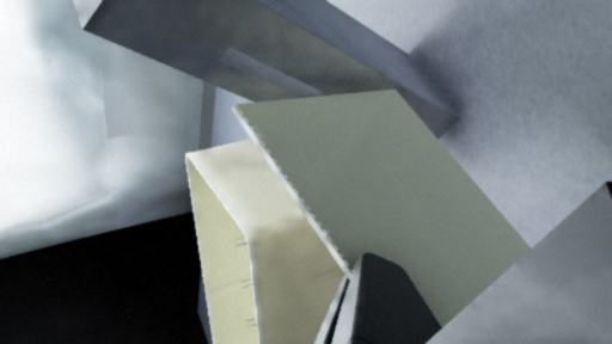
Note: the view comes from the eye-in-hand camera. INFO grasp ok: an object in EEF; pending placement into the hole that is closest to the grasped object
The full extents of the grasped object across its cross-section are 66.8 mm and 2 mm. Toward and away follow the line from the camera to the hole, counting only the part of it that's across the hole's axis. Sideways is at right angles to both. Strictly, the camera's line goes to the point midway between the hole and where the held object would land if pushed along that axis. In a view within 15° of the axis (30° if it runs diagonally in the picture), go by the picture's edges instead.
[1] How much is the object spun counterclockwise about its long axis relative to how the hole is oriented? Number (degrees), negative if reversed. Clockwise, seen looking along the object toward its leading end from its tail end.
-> +18

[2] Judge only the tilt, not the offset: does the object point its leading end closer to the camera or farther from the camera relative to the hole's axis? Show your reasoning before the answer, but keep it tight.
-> Leading end at x=321, y=97
50 mm back along its center line: x=423, y=228
If it were straight, that would be at x=402, y=225
The difference has a component of 17.3 px farther from the camera
At about 1.73 px/mm, that's 17.3 / 1.73 = 10.0 mm
Its tail end leans asin(10.0 / 50) = 12° that way, so its leading end points closer to the camera
Answer: closer

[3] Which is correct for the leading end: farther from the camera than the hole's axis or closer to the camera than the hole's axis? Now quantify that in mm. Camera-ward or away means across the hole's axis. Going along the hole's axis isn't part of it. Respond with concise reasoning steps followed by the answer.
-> Leading end at x=321, y=97, hole at x=306, y=92
Gap along the axis ≈ 9.0 mm
Pushed straight in, it lands at x=309, y=78
Its miss has a component of 10.6 px closer to the camera
Scale that way ≈ 2.16 px/mm
Offset = 10.6 / 2.16 = 4.9 mm
Answer: closer, 4.9 mm

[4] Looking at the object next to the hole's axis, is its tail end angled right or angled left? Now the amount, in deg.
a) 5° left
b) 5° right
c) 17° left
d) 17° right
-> b

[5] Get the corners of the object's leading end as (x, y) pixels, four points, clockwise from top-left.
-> x=234, y=104, x=394, y=88, x=391, y=92, x=231, y=109

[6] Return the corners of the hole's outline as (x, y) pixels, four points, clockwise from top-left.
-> x=229, y=46, x=376, y=118, x=366, y=128, x=218, y=59

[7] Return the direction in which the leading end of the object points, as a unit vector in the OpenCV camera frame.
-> [-0.53, -0.74, 0.41]

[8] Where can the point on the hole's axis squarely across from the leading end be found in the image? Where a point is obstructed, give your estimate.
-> x=318, y=111

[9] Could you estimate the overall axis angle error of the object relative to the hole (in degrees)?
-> 13°
